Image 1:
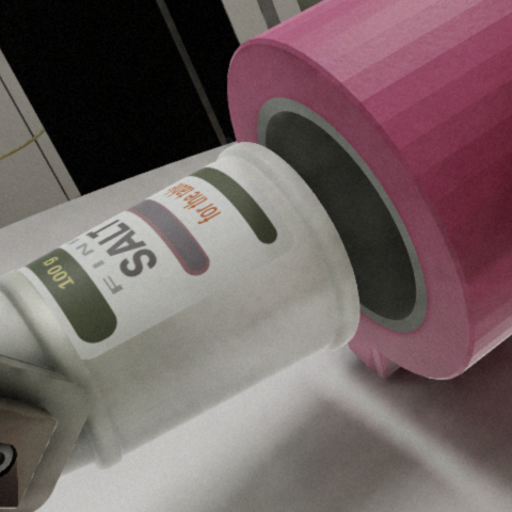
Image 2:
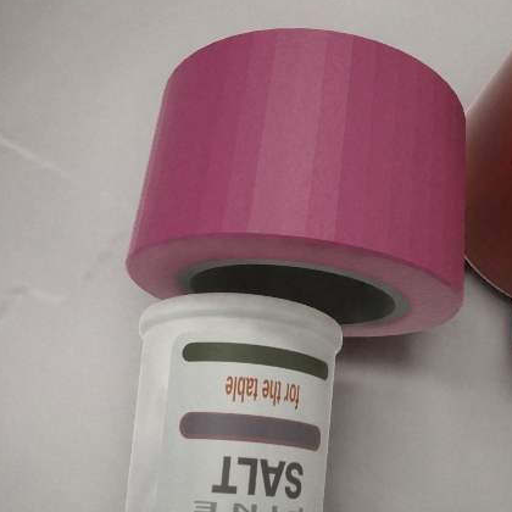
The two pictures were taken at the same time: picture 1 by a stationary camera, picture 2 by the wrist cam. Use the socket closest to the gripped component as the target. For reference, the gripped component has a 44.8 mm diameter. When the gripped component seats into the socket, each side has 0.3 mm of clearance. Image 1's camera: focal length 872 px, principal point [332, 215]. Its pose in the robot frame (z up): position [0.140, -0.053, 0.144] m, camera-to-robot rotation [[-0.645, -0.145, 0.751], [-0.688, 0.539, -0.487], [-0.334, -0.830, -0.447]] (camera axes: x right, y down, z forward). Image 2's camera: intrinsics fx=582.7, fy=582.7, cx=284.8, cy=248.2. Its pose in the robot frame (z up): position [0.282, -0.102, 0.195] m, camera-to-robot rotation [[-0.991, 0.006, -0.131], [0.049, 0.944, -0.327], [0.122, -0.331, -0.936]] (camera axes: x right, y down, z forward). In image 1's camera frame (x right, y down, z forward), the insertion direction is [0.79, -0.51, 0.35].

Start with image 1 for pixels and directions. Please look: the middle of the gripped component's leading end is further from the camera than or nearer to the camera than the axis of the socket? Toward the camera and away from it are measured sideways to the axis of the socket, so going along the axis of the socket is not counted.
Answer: Further
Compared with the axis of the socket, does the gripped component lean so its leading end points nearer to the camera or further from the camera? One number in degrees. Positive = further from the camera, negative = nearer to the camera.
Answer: 4
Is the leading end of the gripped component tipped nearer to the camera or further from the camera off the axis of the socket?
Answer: Further
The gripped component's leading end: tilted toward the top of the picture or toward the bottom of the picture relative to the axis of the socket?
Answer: Down
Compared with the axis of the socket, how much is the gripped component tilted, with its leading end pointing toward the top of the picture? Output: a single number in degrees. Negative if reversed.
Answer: -3
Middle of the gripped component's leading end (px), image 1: [292, 242]
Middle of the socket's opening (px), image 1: [336, 218]
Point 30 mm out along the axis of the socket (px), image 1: [202, 304]
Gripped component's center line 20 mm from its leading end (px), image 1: [206, 291]
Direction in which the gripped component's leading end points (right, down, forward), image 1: [0.79, -0.45, 0.42]
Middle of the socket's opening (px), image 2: [291, 298]
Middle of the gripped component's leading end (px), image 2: [242, 325]
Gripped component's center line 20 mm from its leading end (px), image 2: [233, 416]
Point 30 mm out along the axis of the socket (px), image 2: [275, 439]
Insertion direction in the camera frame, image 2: [0.12, -0.93, 0.34]
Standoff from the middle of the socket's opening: 6.5 mm
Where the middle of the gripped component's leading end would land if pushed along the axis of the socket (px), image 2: [246, 297]
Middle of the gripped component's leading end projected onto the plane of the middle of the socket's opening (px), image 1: [318, 226]
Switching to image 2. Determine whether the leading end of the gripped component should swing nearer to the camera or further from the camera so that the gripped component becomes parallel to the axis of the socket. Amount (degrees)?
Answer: 5 degrees nearer
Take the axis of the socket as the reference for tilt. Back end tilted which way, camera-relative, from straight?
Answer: Toward the camera.
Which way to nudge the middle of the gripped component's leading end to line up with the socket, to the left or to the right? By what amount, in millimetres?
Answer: 10.1 mm right
